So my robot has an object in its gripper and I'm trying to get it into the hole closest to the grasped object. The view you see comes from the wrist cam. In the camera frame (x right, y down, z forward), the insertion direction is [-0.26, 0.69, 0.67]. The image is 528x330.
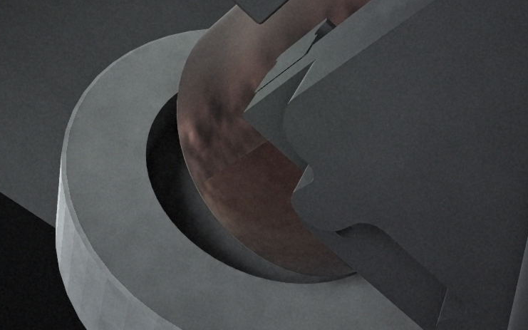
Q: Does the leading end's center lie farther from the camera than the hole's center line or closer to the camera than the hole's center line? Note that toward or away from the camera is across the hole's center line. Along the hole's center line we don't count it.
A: closer
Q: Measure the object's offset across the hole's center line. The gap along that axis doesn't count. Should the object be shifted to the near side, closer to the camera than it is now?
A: No
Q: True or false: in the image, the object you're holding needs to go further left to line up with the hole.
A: True
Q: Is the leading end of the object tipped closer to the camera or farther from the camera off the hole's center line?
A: farther
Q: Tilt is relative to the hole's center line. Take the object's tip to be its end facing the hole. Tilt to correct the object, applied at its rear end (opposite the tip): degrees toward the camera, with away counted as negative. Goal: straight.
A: -11°
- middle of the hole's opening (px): (281, 164)
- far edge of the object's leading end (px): (351, 44)
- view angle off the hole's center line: 43 deg
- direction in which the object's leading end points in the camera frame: [-0.53, 0.38, 0.76]
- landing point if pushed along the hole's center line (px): (288, 172)
